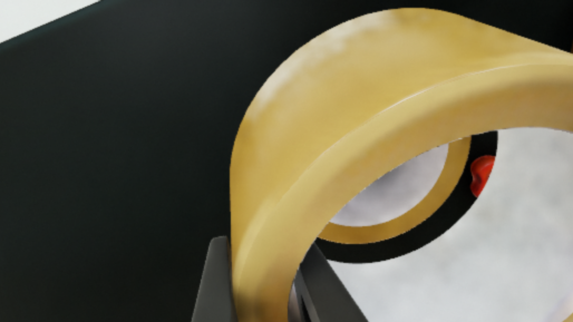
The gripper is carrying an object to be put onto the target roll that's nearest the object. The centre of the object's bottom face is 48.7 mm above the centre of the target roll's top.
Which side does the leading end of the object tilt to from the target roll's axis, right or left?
Left

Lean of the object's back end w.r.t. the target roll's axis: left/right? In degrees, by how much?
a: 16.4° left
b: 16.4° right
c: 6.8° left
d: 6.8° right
d

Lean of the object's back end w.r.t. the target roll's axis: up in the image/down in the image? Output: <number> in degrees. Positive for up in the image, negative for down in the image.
-9.0

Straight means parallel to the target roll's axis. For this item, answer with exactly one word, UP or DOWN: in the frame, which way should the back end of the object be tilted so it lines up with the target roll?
UP

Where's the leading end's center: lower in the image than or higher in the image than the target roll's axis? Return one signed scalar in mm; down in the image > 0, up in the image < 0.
-8.6

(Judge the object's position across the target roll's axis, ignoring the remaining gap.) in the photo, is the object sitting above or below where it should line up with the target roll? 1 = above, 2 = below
1

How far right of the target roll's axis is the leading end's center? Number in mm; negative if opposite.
-3.6

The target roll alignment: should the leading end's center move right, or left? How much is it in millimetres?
Right, 3.6 mm
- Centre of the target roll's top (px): [364, 152]
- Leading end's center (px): [385, 176]
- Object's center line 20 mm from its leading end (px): [410, 214]
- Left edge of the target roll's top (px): [255, 154]
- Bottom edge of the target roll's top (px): [359, 245]
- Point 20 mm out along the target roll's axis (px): [374, 168]
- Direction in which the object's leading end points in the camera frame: [-0.19, -0.56, 0.81]
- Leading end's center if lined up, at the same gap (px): [394, 200]
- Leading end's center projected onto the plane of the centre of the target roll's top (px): [357, 133]
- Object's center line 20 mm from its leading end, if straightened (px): [403, 204]
